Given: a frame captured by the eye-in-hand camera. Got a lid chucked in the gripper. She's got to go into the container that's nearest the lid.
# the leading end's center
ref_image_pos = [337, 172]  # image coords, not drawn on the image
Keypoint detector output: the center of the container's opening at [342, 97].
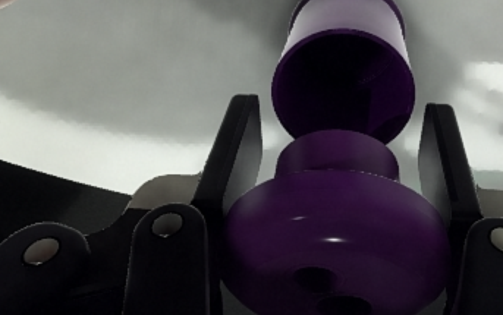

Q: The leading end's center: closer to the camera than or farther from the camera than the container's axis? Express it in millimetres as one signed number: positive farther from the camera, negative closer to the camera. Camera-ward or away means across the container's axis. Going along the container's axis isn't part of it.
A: 3.5
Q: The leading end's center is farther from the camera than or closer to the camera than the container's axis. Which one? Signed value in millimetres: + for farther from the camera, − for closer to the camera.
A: 3.5
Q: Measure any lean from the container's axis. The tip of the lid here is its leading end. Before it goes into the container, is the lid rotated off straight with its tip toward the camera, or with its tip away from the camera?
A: It's rotated with its tip toward the camera.
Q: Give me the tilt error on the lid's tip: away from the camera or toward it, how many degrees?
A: Toward the camera, 14°
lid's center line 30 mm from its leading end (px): [332, 297]
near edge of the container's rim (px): [347, 33]
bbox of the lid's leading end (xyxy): [276, 129, 398, 208]
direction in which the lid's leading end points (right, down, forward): [0.03, -0.68, 0.74]
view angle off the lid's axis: 51 deg
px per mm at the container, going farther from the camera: 3.0
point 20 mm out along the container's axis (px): [340, 133]
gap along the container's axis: 32.0 mm
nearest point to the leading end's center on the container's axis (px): [338, 160]
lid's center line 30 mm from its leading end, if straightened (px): [330, 274]
